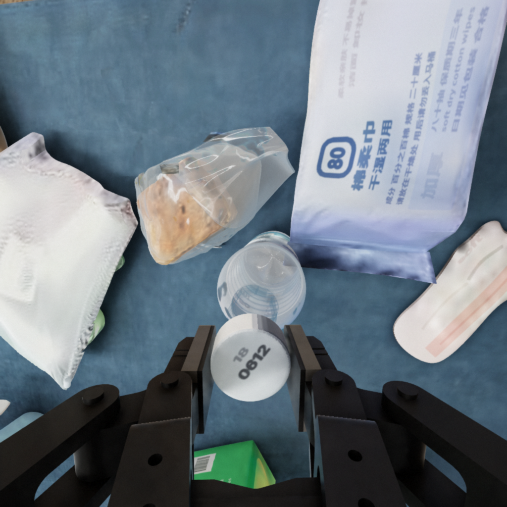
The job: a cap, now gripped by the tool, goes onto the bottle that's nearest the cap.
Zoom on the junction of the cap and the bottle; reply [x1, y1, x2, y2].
[150, 250, 300, 400]
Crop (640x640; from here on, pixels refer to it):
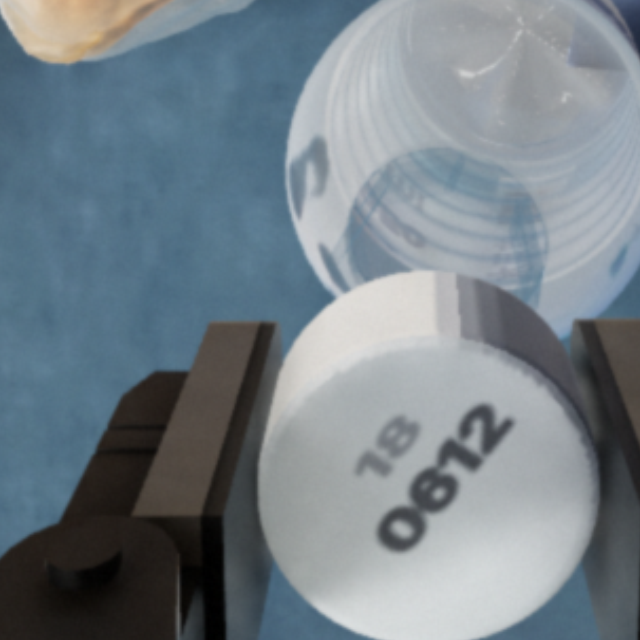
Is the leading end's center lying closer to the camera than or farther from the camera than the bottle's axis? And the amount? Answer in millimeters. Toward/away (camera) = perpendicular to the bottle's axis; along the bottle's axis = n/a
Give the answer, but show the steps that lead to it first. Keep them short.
Leading end at [427, 408], bottle at [431, 285]
Gap along the axis ≈ 21.4 mm
Pushed straight on, it lands at [454, 317]
Its miss has a component of 22.4 px farther from the camera
Scale that way ≈ 7.92 px/mm
Offset = 22.4 / 7.92 = 2.8 mm
So: Farther, 2.8 mm
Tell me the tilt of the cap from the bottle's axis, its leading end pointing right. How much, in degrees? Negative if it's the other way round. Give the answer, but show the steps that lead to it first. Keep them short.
Leading end at [427, 408]
10 mm back along its center line: [428, 463]
If it were straight, that would be at [411, 462]
The difference has a component of 16.5 px right
At about 10.88 px/mm, that's 16.5 / 10.88 = 1.5 mm
Its back end leans asin(1.5 / 10) = 9° that way, so its leading end points left
So: -9
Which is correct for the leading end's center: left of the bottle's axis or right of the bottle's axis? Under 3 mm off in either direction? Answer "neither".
Right
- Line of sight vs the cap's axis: 29°
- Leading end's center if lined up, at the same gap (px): [399, 371]
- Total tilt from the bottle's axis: 9°
